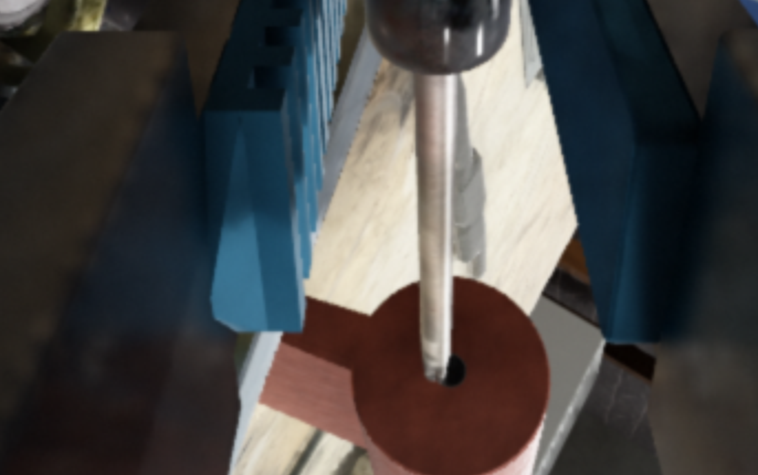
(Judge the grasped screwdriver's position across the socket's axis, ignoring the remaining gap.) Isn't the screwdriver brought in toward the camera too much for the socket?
Yes

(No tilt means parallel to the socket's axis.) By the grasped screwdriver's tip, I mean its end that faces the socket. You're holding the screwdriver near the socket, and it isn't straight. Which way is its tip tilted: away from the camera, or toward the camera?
toward

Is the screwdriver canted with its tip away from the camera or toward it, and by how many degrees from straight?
Tip toward the camera, 3°

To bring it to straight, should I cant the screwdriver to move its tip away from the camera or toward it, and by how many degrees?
Tip away from the camera, 3°

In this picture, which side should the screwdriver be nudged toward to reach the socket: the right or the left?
It should be nudged toward the right.

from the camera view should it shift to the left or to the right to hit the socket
to the right
